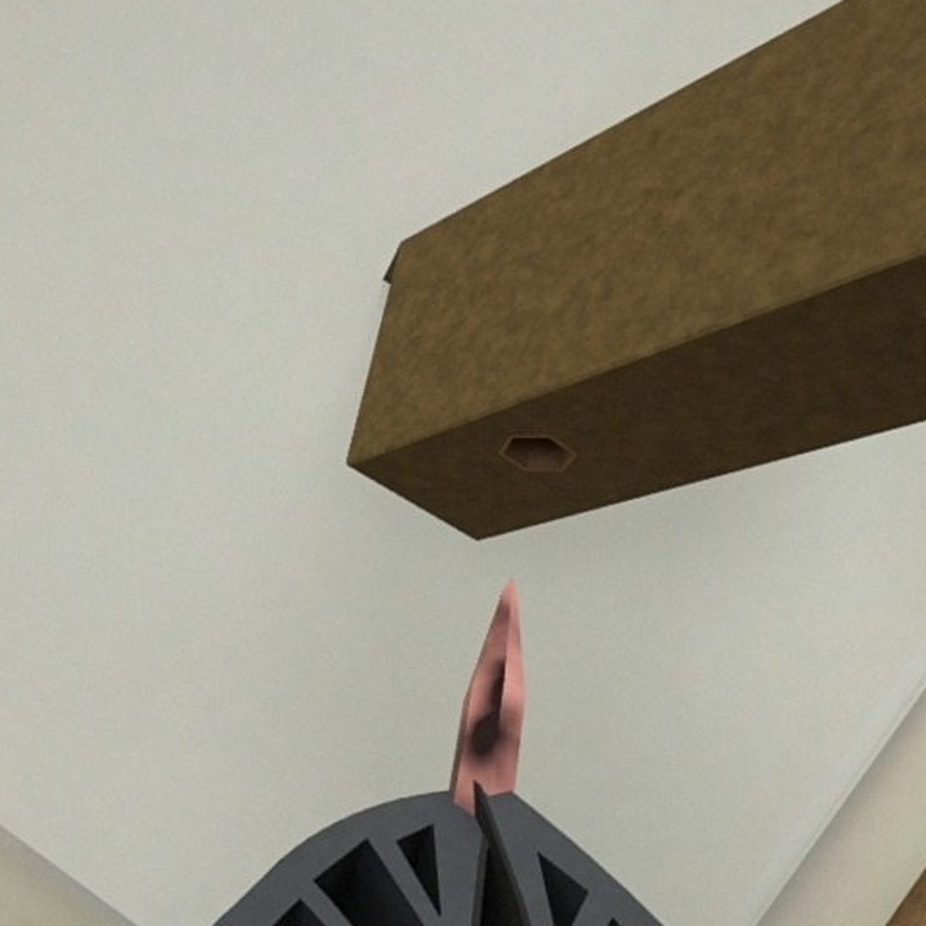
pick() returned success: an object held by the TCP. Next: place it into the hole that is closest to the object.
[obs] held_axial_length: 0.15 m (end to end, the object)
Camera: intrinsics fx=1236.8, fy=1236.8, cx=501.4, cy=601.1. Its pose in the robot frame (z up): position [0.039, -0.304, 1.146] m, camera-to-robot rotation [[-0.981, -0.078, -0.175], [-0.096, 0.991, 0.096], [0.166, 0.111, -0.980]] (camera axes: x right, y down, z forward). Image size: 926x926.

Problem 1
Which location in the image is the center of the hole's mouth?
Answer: (537, 453)

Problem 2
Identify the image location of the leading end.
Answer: (511, 576)

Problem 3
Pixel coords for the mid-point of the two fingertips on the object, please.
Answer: (460, 819)

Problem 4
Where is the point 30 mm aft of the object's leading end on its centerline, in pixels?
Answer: (483, 773)

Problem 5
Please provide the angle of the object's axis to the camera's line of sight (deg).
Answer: 45°

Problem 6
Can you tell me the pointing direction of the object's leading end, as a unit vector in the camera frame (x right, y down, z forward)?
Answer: [0.11, -0.72, 0.69]

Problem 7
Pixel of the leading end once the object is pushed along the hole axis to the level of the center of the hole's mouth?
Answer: (536, 445)

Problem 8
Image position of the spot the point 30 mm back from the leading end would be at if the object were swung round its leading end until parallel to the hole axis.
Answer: (467, 812)

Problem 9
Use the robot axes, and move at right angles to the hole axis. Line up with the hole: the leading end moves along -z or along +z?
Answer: -z

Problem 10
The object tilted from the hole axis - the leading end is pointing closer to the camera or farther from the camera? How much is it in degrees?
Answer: farther, 22°

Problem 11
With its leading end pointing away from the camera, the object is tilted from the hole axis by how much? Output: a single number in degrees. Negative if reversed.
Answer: 22

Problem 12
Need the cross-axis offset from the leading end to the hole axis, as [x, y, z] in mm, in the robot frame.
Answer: [-0.6, 1.0, -1.8]

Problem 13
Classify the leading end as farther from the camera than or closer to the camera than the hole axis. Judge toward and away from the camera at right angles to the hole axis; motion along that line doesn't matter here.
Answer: closer

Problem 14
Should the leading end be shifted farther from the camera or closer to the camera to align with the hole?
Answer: farther

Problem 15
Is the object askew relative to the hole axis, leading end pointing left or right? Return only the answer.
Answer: left

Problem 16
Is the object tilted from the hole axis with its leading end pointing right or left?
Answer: left
